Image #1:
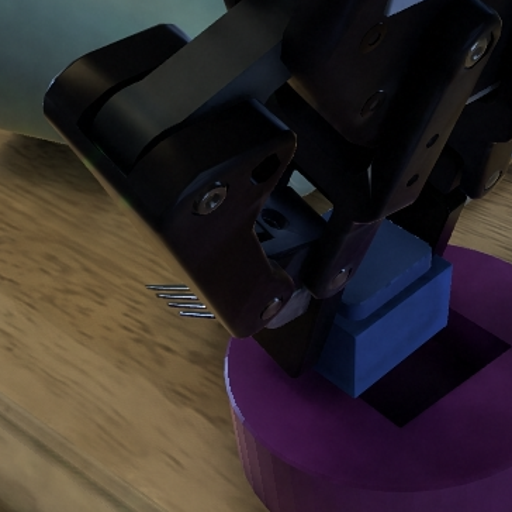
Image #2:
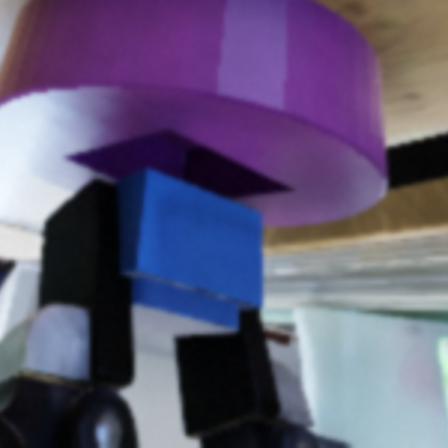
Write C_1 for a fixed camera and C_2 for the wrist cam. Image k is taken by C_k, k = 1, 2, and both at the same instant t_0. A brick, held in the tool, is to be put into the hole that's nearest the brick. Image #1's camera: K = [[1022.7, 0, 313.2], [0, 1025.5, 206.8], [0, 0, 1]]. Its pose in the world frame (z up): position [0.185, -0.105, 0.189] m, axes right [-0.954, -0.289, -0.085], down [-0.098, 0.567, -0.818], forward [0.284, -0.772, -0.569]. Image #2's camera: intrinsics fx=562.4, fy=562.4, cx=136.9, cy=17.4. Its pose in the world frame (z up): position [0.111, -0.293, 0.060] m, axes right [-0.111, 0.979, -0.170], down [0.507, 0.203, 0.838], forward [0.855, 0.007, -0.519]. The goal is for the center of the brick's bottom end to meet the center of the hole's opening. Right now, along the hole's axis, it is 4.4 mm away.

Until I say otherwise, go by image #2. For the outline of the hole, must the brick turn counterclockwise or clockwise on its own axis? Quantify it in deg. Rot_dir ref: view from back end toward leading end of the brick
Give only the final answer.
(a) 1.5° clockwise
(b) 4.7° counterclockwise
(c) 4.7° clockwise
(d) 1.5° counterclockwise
c
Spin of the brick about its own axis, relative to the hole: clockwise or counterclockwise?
Counterclockwise
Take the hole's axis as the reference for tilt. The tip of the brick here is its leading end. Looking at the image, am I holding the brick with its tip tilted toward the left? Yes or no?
Yes
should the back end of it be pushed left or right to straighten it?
left
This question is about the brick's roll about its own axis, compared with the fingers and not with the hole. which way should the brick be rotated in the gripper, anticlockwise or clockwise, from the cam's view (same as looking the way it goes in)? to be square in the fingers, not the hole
clockwise
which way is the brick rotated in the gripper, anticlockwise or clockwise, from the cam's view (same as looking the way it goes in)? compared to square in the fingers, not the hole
anticlockwise
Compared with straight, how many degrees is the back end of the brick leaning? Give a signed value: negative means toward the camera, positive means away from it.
-4.6°
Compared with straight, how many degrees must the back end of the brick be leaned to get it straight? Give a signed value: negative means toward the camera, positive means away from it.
+4.6°
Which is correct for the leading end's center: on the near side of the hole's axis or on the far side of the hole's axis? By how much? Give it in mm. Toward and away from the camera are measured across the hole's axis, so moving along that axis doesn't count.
Far side, 12 mm
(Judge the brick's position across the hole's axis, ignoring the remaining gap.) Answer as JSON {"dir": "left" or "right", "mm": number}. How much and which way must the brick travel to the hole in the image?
{"dir": "right", "mm": 2}
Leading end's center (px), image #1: (351, 325)
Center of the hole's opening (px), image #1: (401, 347)
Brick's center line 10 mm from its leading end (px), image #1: (351, 294)
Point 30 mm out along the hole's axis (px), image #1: (396, 244)
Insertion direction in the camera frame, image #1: [0.09, 0.82, 0.57]
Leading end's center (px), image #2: (162, 206)
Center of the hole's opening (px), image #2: (174, 173)
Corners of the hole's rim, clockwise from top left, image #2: (60, 157), (168, 129), (297, 190), (178, 204)
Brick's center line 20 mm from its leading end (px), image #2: (153, 301)
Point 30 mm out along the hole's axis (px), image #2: (152, 330)
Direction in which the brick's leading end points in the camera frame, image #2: [0.12, -0.80, 0.59]
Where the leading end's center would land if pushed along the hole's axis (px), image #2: (164, 187)
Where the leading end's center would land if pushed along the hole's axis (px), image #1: (352, 339)
